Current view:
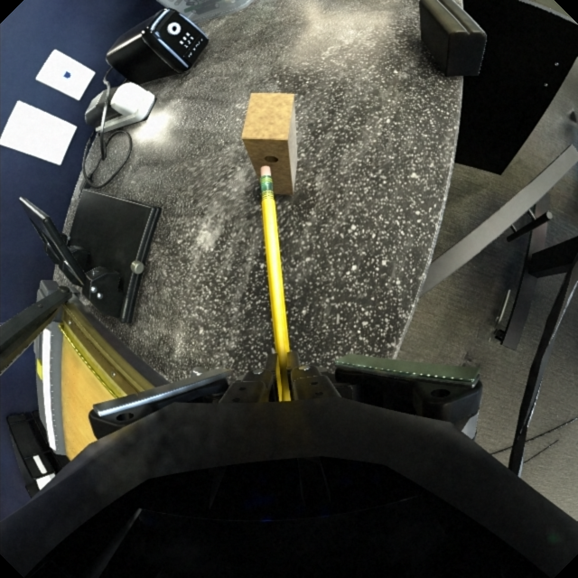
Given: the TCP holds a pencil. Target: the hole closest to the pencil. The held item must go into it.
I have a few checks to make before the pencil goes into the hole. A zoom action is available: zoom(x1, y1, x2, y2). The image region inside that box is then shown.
zoom(210, 110, 310, 210)
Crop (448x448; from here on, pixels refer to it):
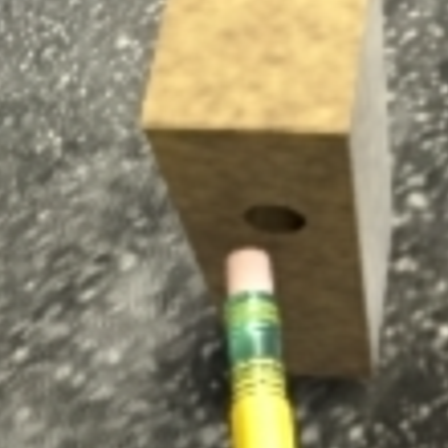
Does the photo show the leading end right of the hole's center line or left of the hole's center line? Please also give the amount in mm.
3.0 mm left
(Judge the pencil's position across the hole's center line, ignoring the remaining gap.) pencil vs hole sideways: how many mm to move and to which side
3.0 mm, right
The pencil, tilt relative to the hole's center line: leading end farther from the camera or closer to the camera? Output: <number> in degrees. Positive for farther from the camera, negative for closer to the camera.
5
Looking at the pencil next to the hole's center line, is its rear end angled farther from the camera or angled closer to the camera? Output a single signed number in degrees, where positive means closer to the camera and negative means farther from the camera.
5
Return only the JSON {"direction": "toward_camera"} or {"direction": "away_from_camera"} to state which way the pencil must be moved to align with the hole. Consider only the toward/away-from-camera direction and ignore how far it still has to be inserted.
{"direction": "toward_camera"}
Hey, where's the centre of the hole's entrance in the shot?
[274, 219]
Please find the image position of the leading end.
[247, 257]
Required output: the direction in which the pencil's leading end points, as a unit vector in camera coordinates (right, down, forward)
[-0.10, -0.99, 0.07]
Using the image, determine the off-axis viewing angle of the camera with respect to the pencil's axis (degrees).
60
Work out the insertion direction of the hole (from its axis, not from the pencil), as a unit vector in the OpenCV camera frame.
[0.11, -0.99, 0.01]
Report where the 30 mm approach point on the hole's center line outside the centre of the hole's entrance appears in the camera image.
[247, 409]
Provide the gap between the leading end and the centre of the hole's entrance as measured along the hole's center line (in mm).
5.7
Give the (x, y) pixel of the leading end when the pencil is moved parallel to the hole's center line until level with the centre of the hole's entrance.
[252, 223]
